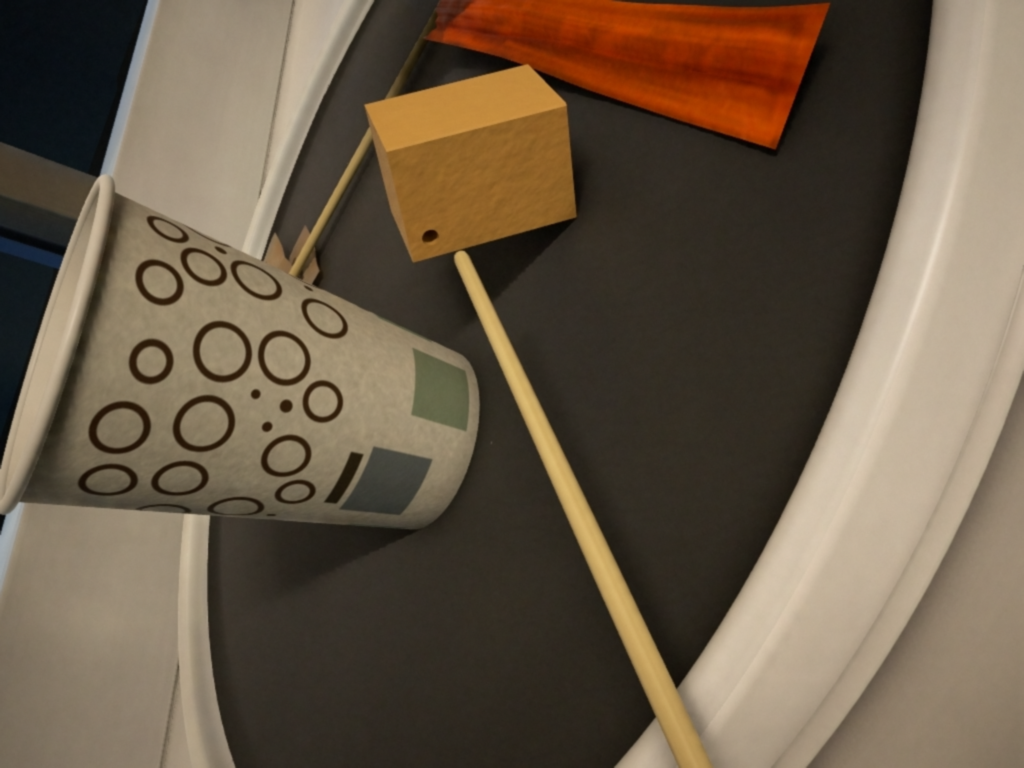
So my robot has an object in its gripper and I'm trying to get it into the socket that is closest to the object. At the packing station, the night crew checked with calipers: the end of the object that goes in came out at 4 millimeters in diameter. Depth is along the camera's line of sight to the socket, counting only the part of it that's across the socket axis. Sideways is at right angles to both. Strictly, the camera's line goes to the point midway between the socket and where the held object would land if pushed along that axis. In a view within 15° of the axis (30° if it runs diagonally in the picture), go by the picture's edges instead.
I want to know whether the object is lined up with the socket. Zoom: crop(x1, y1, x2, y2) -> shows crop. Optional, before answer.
crop(320, 100, 550, 330)
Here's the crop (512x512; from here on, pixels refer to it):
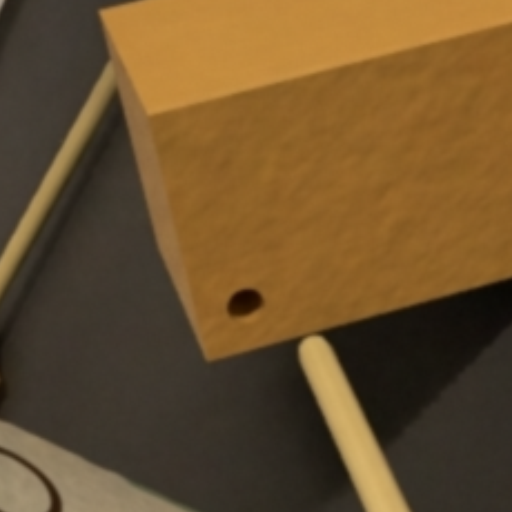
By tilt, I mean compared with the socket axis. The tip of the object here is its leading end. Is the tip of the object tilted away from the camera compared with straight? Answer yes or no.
no
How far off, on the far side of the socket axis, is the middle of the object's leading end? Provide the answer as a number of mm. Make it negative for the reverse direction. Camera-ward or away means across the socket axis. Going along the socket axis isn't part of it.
-9
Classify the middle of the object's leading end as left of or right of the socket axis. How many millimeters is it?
5 mm right
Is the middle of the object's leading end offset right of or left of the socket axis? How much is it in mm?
5 mm right
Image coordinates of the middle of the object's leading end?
[310, 343]
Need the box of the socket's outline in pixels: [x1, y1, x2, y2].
[227, 289, 264, 323]
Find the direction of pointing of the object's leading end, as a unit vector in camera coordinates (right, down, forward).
[-0.33, -0.72, 0.62]
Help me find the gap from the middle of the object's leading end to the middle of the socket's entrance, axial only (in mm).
28
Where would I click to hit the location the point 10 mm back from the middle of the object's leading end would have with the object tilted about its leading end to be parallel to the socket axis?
[334, 390]
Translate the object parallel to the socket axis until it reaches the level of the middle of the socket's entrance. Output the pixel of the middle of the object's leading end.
[252, 230]
